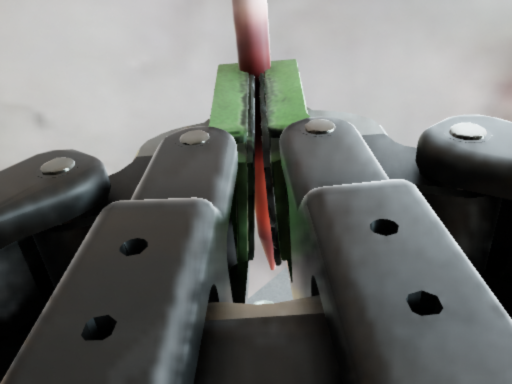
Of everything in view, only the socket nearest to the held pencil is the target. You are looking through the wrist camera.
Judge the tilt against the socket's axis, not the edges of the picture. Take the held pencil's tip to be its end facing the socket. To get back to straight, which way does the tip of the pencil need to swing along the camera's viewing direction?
Toward the camera
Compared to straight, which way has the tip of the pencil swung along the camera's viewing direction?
Away from the camera
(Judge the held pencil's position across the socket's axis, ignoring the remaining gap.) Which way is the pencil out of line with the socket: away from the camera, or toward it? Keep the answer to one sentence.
It is out of line toward the camera.
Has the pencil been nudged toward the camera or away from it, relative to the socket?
Toward it
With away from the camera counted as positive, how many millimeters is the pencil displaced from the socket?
-4.3 mm
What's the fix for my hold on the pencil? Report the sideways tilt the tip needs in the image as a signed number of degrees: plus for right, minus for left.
-8°
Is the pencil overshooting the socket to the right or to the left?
right
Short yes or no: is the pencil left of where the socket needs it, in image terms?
No
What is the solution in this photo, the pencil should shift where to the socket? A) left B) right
A
